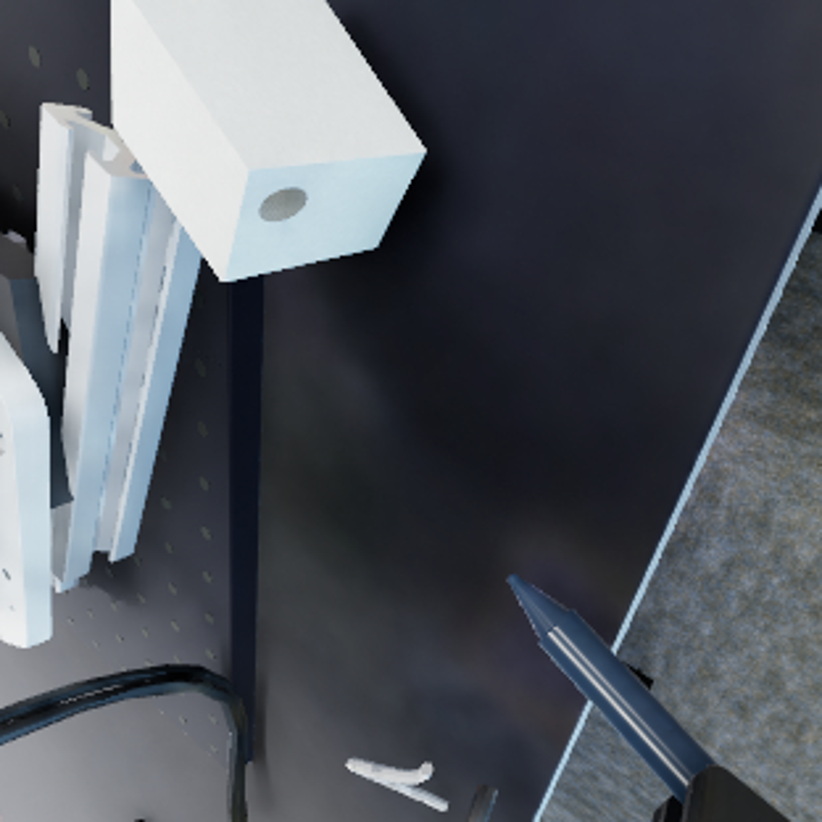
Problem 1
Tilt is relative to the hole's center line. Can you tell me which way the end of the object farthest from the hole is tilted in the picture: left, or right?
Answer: Right
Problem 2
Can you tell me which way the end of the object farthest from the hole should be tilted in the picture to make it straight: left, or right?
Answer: Left
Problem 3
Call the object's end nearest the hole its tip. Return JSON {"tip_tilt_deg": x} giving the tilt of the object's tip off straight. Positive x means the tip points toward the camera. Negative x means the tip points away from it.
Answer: {"tip_tilt_deg": -18}
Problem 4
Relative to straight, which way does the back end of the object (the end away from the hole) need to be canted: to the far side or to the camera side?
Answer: Far side
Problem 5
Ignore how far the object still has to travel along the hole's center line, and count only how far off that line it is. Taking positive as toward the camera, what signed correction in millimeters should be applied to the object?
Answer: -2.3 mm
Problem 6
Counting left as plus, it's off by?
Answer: 4.8 mm
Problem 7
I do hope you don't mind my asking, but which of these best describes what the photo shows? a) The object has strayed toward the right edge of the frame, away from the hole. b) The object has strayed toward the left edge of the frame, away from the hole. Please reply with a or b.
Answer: b
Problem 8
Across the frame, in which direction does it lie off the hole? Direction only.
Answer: left
